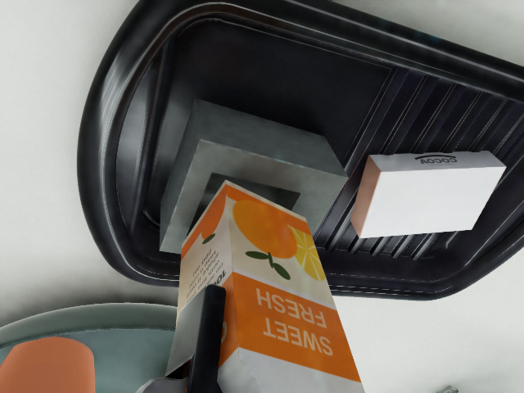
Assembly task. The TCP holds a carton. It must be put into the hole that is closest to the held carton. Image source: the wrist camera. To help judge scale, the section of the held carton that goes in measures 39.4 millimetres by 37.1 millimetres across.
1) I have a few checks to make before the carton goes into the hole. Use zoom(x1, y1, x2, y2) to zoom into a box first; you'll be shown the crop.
zoom(90, 83, 400, 393)
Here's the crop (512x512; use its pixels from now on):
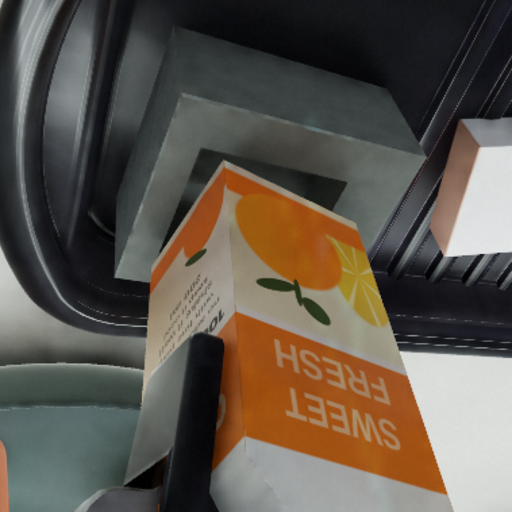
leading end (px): (253, 245)
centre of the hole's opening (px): (250, 221)
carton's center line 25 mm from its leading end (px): (262, 315)
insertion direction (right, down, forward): [-0.18, -0.62, 0.76]
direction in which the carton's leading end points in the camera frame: [-0.12, -0.56, 0.82]
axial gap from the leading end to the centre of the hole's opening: 0.8 cm
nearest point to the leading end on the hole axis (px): (255, 243)
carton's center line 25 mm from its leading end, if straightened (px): (269, 321)

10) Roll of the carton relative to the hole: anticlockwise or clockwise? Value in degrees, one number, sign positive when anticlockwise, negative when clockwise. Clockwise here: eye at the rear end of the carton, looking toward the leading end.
-11

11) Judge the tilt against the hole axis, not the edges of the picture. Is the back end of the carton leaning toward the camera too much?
Yes

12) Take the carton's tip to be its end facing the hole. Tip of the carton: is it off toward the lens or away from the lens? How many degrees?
Away from the lens, 6°

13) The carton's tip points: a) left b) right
b

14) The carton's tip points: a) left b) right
b
